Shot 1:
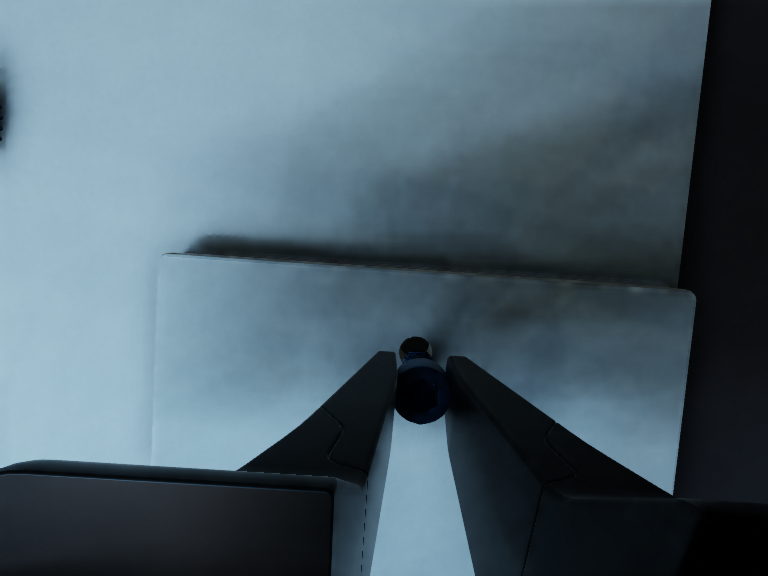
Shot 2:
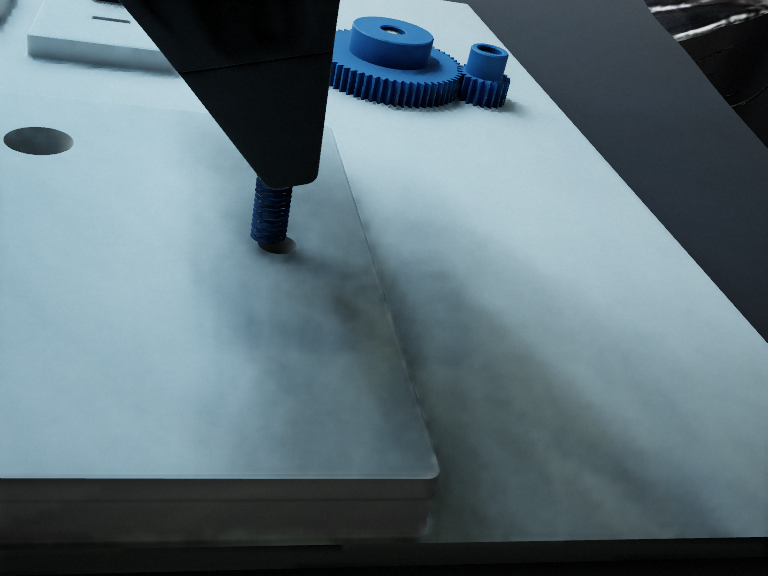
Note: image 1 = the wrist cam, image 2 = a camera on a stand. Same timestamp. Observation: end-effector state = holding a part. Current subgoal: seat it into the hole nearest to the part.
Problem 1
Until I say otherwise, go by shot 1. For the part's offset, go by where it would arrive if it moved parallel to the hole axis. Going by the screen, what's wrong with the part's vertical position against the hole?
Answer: It's low
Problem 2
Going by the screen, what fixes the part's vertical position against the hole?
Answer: Bring it higher
